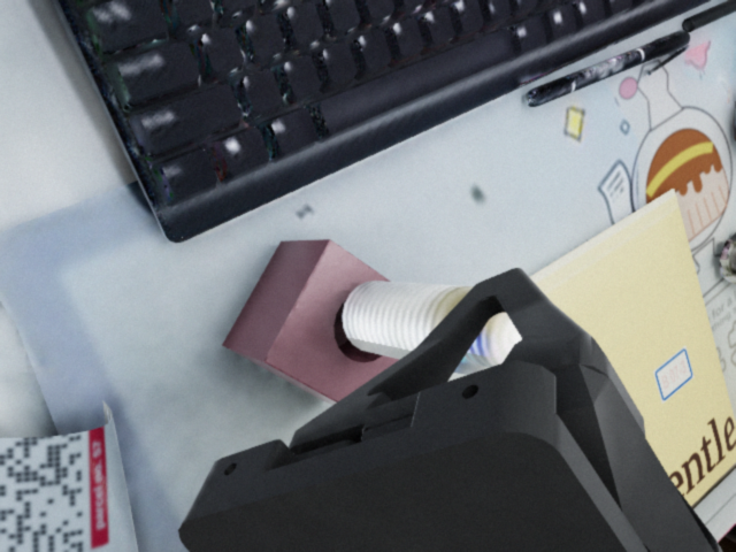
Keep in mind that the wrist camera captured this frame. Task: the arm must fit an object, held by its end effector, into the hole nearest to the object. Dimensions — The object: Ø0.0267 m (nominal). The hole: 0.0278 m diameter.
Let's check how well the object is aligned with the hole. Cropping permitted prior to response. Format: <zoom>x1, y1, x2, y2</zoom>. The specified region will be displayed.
<zoom>260, 190, 600, 530</zoom>
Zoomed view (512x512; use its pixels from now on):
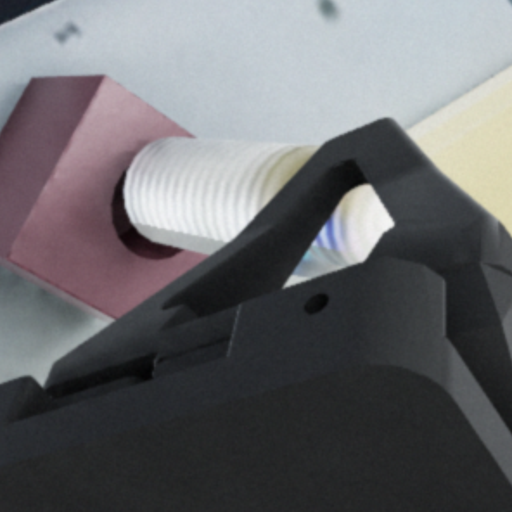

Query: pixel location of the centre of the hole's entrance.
(159, 206)

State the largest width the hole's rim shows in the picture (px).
108

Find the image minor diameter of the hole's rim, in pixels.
93

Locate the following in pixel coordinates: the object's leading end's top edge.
(175, 139)

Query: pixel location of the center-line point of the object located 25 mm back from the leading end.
(222, 198)

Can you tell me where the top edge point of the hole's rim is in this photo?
(169, 152)

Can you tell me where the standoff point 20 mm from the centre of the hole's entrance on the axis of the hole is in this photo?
(200, 214)

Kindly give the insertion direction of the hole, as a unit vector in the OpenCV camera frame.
[-0.50, -0.03, 0.87]

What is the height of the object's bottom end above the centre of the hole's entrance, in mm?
6

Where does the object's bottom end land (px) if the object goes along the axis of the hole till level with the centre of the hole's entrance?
(155, 188)

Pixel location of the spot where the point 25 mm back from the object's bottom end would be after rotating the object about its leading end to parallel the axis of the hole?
(220, 199)

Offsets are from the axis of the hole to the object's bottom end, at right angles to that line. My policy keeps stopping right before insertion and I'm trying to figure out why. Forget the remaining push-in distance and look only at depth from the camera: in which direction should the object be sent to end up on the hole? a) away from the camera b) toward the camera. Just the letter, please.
a

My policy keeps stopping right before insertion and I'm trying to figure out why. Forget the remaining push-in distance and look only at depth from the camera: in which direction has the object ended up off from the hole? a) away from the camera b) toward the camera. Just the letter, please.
b

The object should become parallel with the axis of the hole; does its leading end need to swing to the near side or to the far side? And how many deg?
1 deg to the far side

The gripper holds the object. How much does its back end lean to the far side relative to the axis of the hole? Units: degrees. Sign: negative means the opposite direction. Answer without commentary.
1
